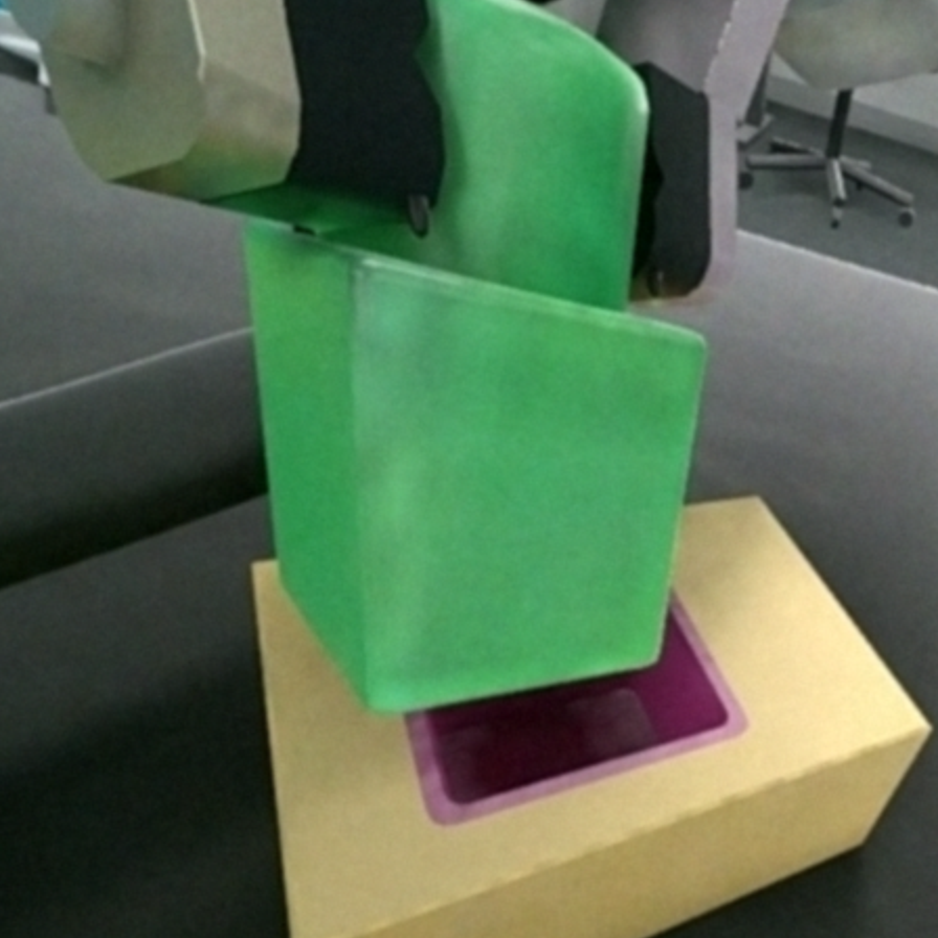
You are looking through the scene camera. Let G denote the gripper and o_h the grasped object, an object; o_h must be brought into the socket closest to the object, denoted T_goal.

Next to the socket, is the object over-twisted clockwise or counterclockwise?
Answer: counterclockwise

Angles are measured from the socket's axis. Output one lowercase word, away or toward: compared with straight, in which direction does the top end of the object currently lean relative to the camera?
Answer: away

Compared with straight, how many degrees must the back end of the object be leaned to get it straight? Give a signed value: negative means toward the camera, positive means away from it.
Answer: -20°

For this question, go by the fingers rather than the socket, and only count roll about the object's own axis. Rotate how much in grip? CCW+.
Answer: +16°

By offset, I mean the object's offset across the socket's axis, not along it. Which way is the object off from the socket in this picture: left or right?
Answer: left

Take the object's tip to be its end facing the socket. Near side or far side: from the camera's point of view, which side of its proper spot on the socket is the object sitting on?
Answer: Near side

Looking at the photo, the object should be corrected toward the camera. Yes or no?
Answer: No

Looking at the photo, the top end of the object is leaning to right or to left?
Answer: right

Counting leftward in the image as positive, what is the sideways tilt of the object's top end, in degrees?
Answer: -9°
